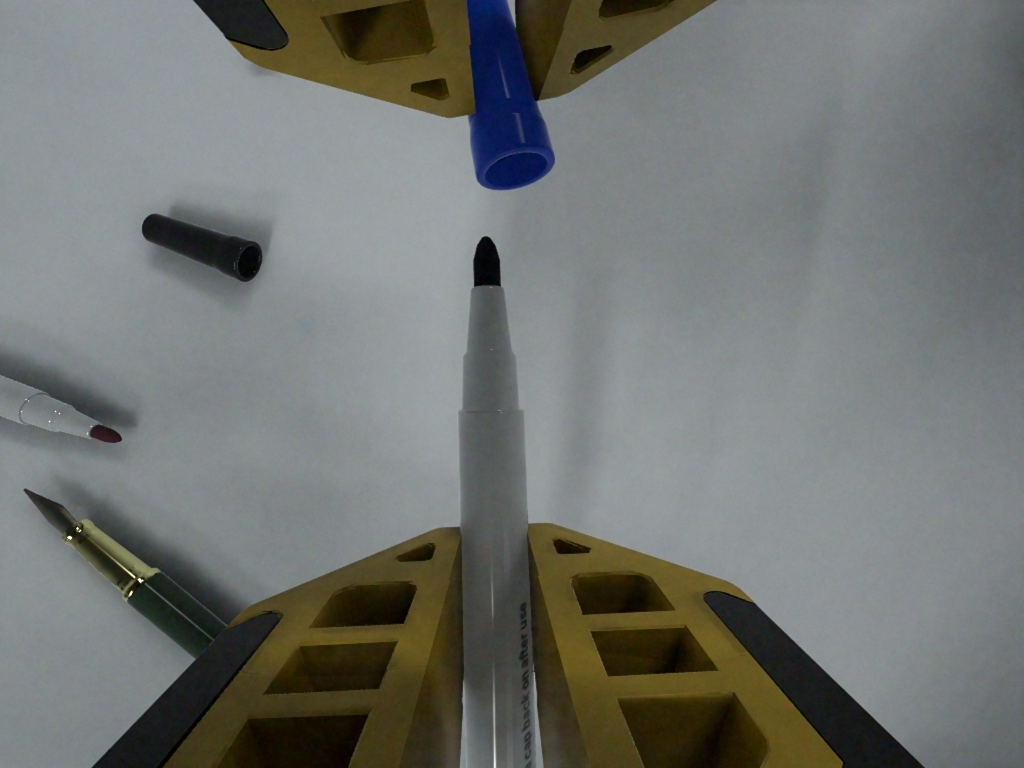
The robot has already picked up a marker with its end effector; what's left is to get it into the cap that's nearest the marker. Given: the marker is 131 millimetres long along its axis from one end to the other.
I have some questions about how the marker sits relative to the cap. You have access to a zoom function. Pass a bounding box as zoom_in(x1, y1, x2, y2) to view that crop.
zoom_in(350, 70, 660, 380)
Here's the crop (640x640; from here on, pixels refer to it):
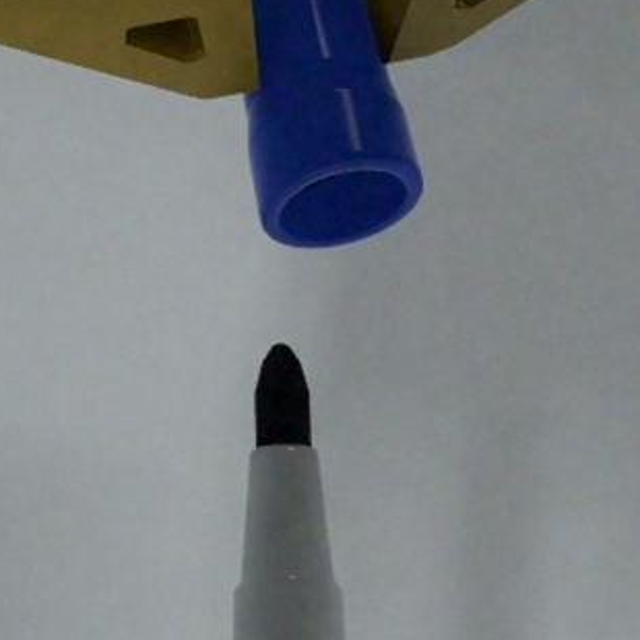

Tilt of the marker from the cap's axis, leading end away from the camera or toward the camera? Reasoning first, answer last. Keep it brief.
If it were straight, the marker would be seen about 69° from end-on
It's seen about 76° from end-on
Its rear end leans 76 - 69 = 7° away from the camera, so its leading end points toward the camera
=> toward

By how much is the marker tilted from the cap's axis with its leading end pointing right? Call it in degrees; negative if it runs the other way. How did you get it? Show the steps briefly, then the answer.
Leading end at (280, 344)
20 mm back along its center line: (287, 590)
If it were straight, that would be at (333, 582)
The difference has a component of 47.7 px left
At about 12.34 px/mm, that's 47.7 / 12.34 = 3.9 mm
Its rear end leans asin(3.9 / 20) = 11° that way, so its leading end points right
=> 11

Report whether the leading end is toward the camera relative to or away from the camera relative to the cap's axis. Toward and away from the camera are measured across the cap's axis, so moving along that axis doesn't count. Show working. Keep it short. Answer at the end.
Leading end at (280, 344), cap at (342, 208)
Gap along the axis ≈ 10.4 mm
Pushed straight in, it lands at (253, 223)
Its miss has a component of 6.7 px toward the camera
Scale that way ≈ 5.92 px/mm
Offset = 6.7 / 5.92 = 1.1 mm
=> toward
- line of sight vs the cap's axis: 63 deg
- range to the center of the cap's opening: 9.4 cm
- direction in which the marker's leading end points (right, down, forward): [-0.03, -1.00, -0.04]
